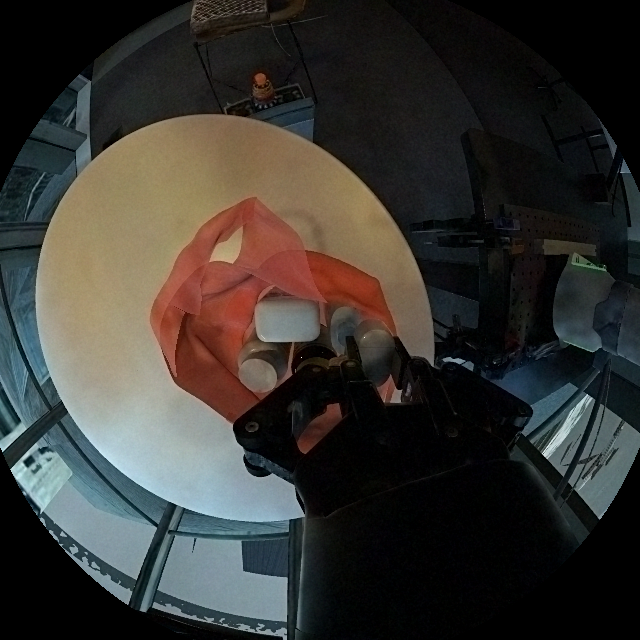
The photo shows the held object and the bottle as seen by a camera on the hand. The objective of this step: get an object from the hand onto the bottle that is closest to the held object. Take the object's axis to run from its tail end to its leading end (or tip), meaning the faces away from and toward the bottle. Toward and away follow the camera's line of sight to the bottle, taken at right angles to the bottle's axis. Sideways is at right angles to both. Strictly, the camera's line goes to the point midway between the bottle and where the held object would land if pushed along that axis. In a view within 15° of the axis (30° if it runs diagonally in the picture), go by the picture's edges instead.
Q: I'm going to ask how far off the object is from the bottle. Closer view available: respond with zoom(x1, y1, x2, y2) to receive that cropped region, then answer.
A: zoom(310, 290, 410, 390)
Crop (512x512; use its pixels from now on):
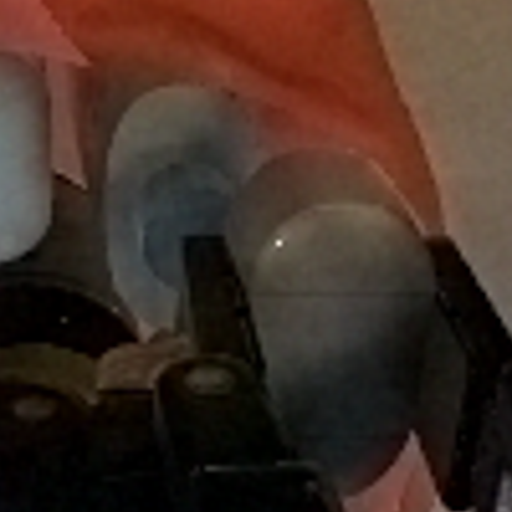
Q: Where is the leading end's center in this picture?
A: (307, 295)
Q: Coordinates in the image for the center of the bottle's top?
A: (198, 241)
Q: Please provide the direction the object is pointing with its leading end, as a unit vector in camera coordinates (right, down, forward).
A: [0.03, -0.34, 0.94]
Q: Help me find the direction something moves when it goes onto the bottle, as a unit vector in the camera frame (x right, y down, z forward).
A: [-0.05, -0.30, 0.95]
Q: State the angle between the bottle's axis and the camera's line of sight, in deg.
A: 23
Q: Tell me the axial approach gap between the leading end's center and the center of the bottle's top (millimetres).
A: 24.5
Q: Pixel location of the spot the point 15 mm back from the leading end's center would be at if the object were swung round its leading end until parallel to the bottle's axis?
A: (334, 340)
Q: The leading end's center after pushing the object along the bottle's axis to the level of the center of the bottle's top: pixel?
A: (271, 234)
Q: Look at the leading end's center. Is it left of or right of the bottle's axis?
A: Right
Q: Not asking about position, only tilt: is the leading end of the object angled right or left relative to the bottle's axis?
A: Right
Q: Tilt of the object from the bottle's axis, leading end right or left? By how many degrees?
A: 5 deg right
